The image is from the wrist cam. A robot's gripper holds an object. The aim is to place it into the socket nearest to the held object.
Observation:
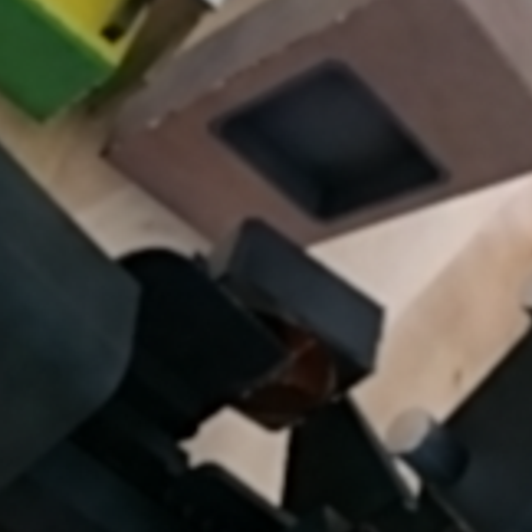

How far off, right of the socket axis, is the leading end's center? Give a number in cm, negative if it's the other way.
-0.20

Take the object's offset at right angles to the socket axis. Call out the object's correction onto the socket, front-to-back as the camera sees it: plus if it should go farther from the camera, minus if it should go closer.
-14.9 mm

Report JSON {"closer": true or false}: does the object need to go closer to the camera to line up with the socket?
{"closer": true}

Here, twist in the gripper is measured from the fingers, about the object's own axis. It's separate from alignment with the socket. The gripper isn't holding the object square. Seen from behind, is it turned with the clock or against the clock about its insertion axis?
It's turned against the clock.

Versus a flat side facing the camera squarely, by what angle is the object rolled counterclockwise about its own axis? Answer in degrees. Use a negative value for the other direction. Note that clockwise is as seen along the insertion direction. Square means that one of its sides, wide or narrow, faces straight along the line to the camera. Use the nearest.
-24

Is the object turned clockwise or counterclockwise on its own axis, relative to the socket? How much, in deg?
Counterclockwise, 13 deg

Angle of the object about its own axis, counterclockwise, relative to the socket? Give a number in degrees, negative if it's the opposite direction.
13

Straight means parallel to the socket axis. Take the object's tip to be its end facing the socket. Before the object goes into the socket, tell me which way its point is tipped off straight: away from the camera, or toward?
Away

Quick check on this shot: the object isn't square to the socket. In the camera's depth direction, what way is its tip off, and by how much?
Away from the camera, 12°
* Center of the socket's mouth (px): (327, 151)
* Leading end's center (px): (273, 302)
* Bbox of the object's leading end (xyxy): [161, 207, 394, 379]
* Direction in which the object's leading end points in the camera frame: [0.16, -0.73, 0.67]
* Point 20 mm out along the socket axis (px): (309, 212)
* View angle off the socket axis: 50 deg
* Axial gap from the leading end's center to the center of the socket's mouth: 3.81 cm
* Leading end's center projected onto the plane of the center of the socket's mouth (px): (309, 183)
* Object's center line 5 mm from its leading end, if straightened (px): (268, 319)
